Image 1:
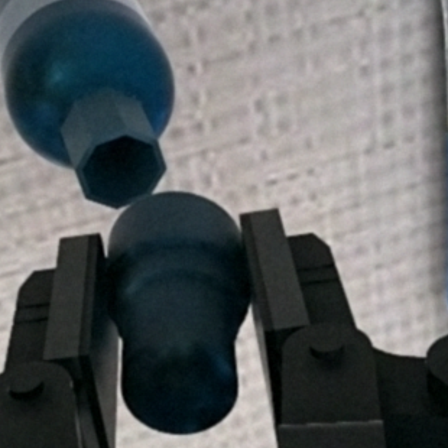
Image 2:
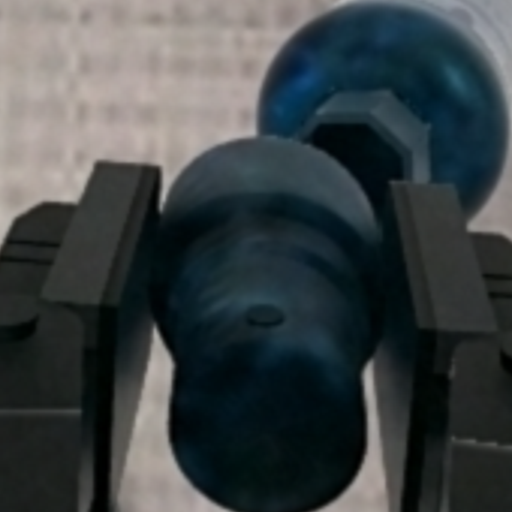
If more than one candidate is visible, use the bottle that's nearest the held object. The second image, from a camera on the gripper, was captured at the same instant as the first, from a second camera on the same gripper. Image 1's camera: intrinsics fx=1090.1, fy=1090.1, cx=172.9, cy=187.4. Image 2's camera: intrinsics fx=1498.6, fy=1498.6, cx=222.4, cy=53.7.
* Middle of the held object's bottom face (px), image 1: (176, 248)
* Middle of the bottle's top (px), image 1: (121, 169)
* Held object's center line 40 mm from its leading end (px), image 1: (187, 386)
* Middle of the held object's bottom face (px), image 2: (268, 235)
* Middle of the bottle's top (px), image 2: (345, 181)
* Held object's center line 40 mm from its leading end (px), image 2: (255, 421)
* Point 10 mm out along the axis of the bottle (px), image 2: (332, 199)
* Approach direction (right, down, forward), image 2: [0.24, -0.15, 0.96]
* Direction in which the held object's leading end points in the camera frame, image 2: [0.06, -0.28, 0.96]
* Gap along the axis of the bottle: 0.0291 m
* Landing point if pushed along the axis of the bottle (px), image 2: (315, 176)
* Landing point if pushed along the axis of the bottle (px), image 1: (140, 165)
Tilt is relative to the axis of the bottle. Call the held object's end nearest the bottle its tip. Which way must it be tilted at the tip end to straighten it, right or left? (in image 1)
left
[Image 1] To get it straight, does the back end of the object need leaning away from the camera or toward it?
Away from the camera
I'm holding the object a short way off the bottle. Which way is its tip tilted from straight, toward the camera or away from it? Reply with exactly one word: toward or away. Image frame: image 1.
away
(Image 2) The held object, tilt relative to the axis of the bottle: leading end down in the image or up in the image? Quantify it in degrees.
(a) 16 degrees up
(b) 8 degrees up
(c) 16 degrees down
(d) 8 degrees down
b
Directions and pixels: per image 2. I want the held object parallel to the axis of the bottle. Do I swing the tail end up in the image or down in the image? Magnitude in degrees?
Up, 8 degrees
